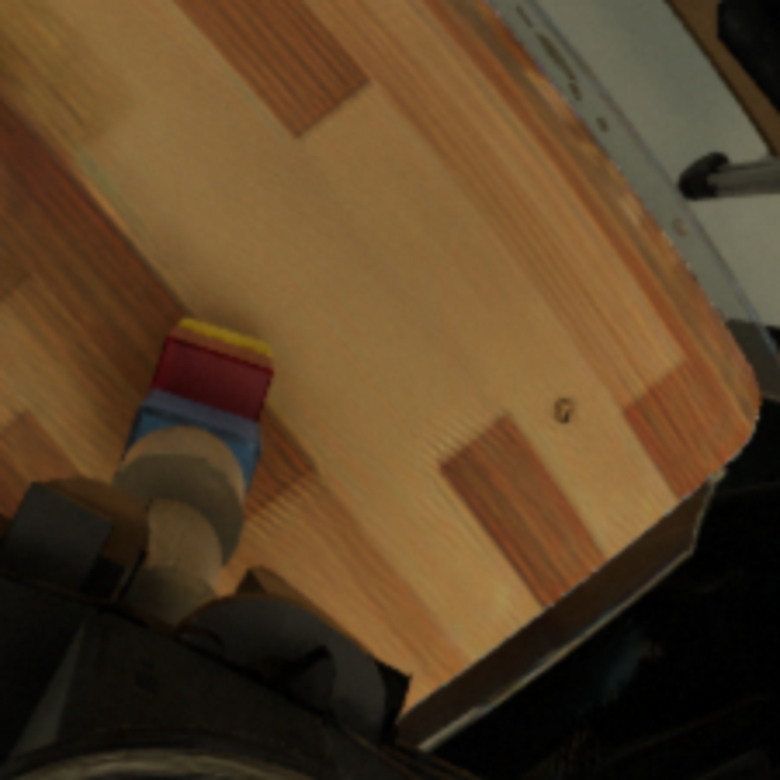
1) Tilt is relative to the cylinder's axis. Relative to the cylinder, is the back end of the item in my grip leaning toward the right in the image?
Yes
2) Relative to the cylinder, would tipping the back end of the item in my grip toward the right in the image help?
No
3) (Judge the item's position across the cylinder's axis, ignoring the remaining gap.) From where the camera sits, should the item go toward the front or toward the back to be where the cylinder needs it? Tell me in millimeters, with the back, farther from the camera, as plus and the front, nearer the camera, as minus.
-7.1 mm
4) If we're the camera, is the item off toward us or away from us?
away from us
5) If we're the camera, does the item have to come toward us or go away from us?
toward us
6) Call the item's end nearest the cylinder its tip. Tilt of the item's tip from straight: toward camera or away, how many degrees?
Away, 6°
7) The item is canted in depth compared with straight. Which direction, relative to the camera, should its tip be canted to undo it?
Toward the camera
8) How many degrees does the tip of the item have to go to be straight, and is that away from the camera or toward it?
6°, toward the camera
